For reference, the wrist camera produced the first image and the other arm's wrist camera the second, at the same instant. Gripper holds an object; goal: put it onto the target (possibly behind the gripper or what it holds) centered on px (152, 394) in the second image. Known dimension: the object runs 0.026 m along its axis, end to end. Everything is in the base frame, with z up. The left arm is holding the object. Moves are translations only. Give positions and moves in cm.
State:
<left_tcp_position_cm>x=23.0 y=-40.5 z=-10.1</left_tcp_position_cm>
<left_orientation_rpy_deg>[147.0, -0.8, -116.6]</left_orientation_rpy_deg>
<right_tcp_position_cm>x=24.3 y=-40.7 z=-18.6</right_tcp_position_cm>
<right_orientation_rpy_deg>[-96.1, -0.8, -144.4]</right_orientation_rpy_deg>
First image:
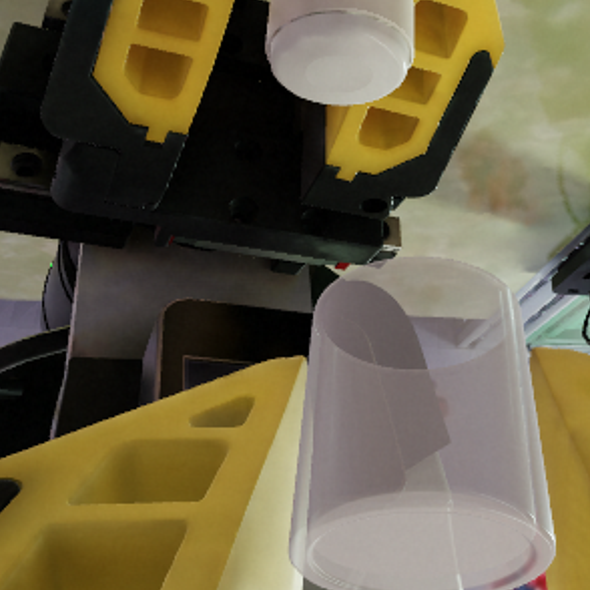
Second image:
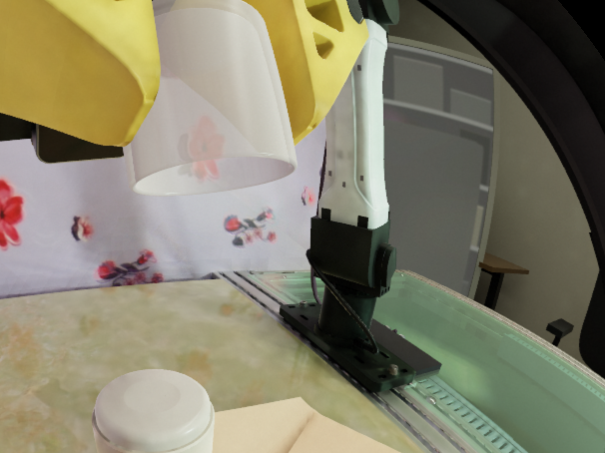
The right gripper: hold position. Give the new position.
x=24.3 y=-40.7 z=-18.6
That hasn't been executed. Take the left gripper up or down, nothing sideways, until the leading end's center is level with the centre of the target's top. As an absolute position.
x=23.0 y=-40.5 z=-13.7
